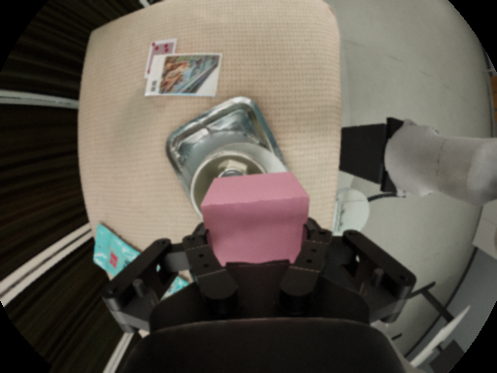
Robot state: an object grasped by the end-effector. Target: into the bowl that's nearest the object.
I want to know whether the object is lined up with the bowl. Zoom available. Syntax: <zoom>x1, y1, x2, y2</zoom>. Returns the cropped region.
<zoom>110, 70, 320, 280</zoom>
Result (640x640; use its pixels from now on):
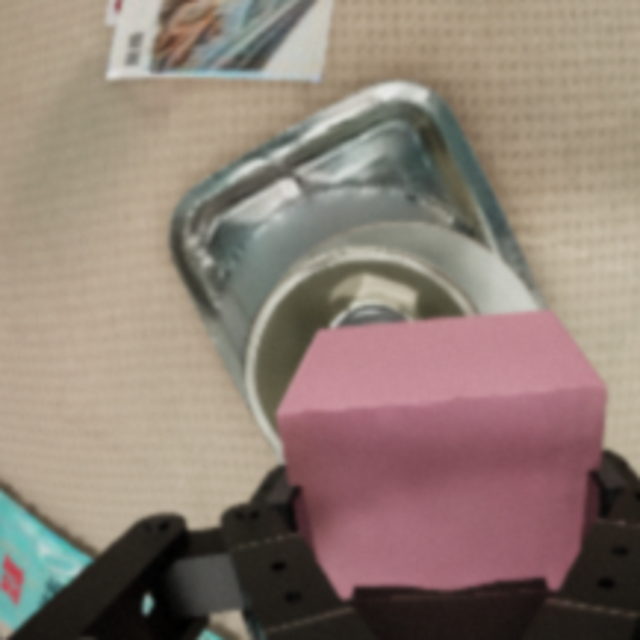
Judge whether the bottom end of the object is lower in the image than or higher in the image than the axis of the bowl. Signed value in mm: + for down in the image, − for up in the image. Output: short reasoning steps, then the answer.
Leading end at [440, 423], bowl at [366, 376]
Gap along the axis ≈ 118.5 mm
Pushed straight in, it lands at [432, 345]
Its miss has a component of 31.5 px up in the image
Scale that way ≈ 1.87 px/mm
Offset = 31.5 / 1.87 = 16.8 mm
Answer: -16.8
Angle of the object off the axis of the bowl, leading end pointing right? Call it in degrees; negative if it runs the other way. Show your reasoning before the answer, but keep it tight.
Leading end at [440, 423]
50 mm back along its center line: [446, 519]
If it were straight, that would be at [447, 495]
The difference has a component of 0.8 px left
At about 4.15 px/mm, that's 0.8 / 4.15 = 0.2 mm
Its back end leans asin(0.2 / 50) = 0° that way
Answer: 0
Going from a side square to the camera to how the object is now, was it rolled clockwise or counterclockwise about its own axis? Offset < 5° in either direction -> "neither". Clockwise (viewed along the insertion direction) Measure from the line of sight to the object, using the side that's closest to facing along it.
neither
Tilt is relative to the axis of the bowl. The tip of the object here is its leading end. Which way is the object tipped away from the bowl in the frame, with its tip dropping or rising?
rising
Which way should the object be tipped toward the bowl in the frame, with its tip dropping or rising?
dropping
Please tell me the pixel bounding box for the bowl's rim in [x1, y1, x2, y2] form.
[254, 258, 483, 483]
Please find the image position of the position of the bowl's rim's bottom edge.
[369, 483]
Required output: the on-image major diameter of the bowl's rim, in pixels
231 px
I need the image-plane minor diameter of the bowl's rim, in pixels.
222 px
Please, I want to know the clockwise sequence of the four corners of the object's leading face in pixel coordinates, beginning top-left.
[314, 323], [553, 308], [547, 505], [344, 518]
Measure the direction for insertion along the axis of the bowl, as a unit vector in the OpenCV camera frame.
[-0.01, -0.23, 0.97]
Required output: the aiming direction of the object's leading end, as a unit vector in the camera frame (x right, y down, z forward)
[0.00, -0.36, 0.93]
